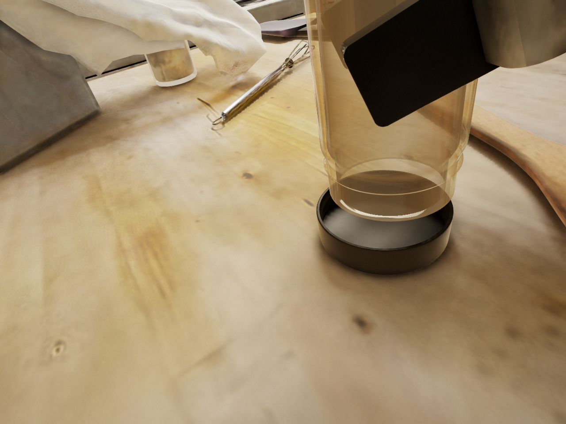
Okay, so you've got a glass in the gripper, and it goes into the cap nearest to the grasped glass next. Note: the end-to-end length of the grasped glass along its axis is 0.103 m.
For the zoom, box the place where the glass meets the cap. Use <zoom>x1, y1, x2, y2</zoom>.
<zoom>280, 10, 520, 250</zoom>
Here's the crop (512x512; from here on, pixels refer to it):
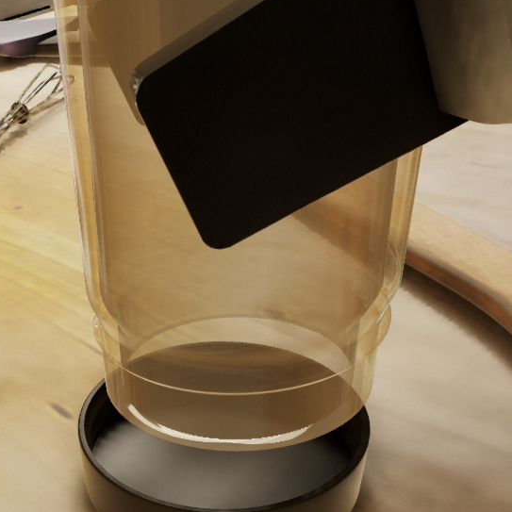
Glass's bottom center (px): [232, 371]
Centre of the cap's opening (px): [216, 415]
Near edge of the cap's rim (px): [213, 510]
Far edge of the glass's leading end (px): [233, 310]
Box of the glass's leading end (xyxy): [106, 310, 372, 451]
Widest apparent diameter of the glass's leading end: 267 px
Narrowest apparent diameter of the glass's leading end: 141 px
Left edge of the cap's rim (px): [84, 413]
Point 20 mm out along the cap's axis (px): [217, 317]
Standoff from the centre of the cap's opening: 5.9 mm
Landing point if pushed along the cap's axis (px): [231, 398]

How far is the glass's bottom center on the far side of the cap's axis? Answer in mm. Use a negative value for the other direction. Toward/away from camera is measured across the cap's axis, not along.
5.0

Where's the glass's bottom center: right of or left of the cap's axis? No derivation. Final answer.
Right

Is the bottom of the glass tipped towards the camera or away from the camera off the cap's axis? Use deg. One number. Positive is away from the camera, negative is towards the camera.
-1
